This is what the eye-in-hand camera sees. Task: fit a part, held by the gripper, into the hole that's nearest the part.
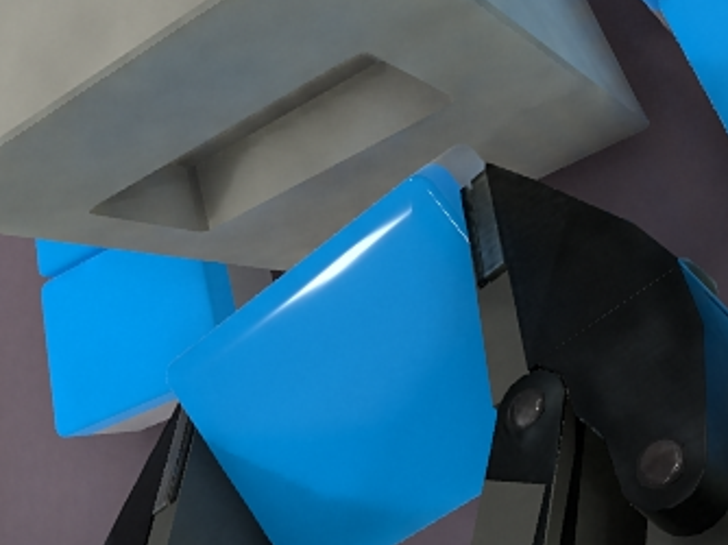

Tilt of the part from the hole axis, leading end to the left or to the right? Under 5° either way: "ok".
left
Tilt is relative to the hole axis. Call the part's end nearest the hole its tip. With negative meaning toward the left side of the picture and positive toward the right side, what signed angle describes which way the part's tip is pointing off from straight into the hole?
-21.0°
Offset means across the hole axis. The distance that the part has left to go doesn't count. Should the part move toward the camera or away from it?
toward
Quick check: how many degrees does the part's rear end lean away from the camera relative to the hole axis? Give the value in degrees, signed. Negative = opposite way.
14.9
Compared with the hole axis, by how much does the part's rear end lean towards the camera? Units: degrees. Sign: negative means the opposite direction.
-14.9
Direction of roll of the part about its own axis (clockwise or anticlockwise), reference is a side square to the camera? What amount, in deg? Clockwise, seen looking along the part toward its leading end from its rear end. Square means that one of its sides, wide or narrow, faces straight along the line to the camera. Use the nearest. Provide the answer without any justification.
27.4° anticlockwise
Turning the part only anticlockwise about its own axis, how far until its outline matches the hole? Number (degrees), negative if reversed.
0.2
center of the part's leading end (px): [315, 251]
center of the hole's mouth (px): [271, 156]
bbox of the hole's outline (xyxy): [82, 50, 458, 233]
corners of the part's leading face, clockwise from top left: [156, 373], [418, 169], [464, 137], [239, 311]
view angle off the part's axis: 89.2°
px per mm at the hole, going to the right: 6.5
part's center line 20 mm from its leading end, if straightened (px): [353, 389]
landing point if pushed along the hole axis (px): [289, 160]
